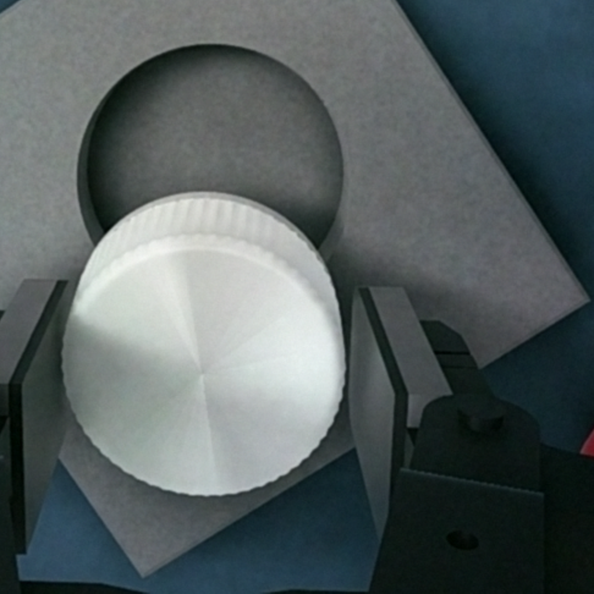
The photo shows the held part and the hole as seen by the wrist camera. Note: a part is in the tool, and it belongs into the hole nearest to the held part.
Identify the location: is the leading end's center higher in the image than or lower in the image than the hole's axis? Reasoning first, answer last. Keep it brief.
Leading end at (207, 316), hole at (213, 183)
Gap along the axis ≈ 5.2 mm
Pushed straight in, it lands at (208, 306)
Its miss has a component of 123.7 px toward the bottom of the picture
Scale that way ≈ 6.13 px/mm
Offset = 123.7 / 6.13 = 20.2 mm
So: Lower
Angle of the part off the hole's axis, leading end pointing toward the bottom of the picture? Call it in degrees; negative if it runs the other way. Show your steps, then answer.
Leading end at (207, 316)
10 mm back along its center line: (205, 345)
If it were straight, that would be at (205, 335)
The difference has a component of 9.9 px toward the bottom of the picture
At about 6.63 px/mm, that's 9.9 / 6.63 = 1.5 mm
Its tail end leans asin(1.5 / 10) = 9° that way, so its leading end points toward the top of the picture
So: -9
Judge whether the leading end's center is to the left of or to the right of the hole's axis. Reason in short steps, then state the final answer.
Leading end at (207, 316), hole at (213, 183)
Gap along the axis ≈ 5.2 mm
Pushed straight in, it lands at (208, 306)
Its miss has a component of 5.0 px to the left
Scale that way ≈ 6.23 px/mm
Offset = 5.0 / 6.23 = 0.8 mm
So: Left
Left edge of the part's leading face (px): (76, 314)
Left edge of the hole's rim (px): (74, 182)
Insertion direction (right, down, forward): [0.04, -0.10, 0.99]
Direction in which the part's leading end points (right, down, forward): [0.04, -0.25, 0.97]
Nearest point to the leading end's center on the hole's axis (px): (212, 188)
